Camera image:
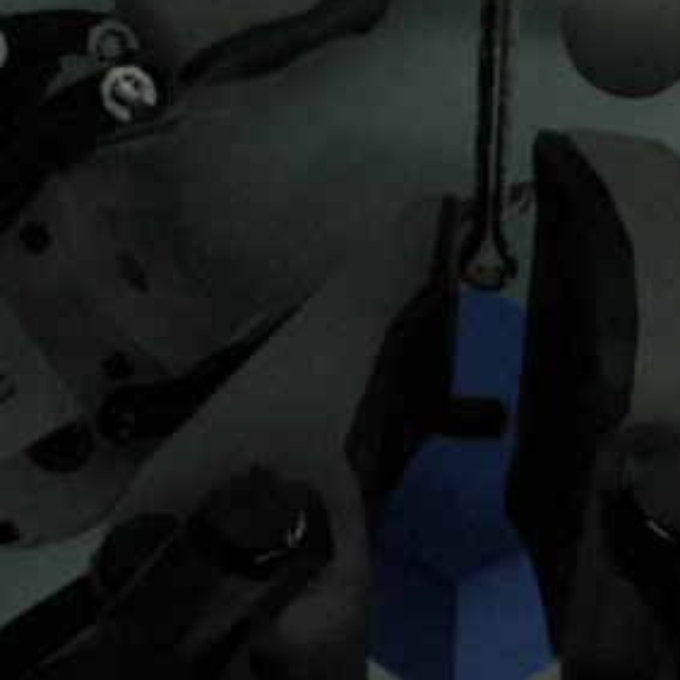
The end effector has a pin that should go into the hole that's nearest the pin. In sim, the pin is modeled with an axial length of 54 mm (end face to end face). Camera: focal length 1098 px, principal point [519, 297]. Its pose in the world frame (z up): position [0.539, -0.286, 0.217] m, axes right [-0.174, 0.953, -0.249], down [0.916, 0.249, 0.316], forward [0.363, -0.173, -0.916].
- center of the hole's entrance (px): [469, 417]
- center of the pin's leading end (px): [486, 288]
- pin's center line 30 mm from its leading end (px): [497, 56]
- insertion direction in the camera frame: [-0.06, 0.65, 0.76]
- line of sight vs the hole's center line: 34°
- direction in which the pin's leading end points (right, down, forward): [-0.06, 0.79, 0.60]
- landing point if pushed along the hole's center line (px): [479, 435]

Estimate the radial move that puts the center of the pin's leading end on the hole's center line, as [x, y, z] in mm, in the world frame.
[-1.2, -2.2, -2.1]

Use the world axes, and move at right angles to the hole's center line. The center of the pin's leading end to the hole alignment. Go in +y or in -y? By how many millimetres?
-y, 2.2 mm

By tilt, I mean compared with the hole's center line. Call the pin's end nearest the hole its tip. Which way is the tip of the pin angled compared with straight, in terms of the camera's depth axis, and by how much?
Toward the camera, 12°

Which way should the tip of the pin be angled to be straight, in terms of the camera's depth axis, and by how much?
Away from the camera, 12°

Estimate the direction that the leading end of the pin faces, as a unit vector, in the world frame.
[0.96, 0.04, -0.29]

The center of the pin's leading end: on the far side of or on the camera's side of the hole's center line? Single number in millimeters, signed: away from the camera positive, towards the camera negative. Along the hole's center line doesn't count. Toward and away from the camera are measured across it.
-3.0

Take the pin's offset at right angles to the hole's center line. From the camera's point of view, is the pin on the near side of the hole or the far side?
The near side.

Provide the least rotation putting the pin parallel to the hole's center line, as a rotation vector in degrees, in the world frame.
[-1, 12, -3]
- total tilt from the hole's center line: 12°
